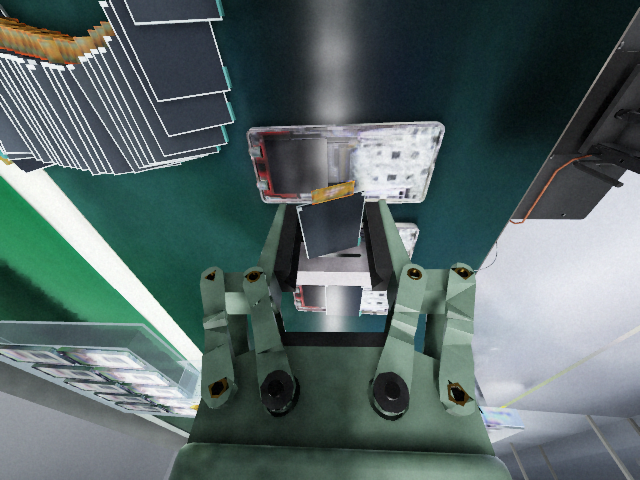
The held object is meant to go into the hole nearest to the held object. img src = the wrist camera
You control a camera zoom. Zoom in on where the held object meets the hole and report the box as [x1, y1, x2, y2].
[270, 170, 390, 290]
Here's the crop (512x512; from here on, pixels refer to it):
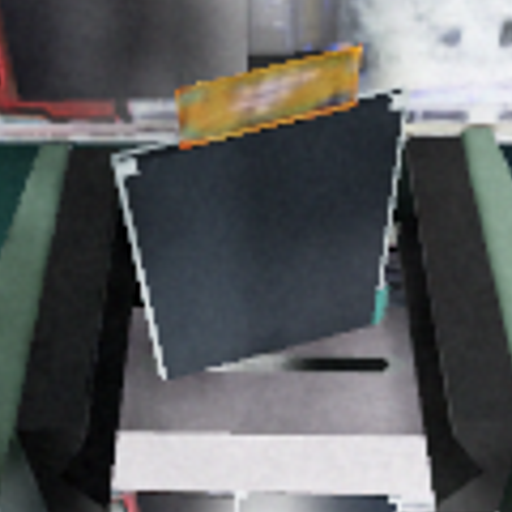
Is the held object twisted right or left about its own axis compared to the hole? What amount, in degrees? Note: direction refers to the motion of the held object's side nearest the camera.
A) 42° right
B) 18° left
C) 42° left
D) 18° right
D
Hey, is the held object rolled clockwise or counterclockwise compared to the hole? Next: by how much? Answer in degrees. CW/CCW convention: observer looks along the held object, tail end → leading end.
18° counterclockwise
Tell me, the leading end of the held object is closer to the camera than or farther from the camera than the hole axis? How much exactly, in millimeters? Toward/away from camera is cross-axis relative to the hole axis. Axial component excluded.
2 mm farther
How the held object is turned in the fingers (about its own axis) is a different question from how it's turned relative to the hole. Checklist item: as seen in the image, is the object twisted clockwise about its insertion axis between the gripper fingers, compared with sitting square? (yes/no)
No
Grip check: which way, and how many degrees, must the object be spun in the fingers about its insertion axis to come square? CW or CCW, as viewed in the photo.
CW 16°
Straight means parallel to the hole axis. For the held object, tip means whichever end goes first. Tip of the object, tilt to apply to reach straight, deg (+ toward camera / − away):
-9°
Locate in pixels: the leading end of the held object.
x=274, y=348
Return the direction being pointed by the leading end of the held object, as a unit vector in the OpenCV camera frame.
[0.08, 0.55, 0.83]
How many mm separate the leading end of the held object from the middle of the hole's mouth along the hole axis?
2 mm
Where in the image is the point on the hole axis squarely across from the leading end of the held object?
x=271, y=360
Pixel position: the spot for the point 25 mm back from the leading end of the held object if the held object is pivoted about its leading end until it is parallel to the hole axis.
x=271, y=293
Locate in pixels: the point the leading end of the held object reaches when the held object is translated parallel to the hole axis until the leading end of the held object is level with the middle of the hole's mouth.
x=274, y=352
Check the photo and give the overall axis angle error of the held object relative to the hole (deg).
9
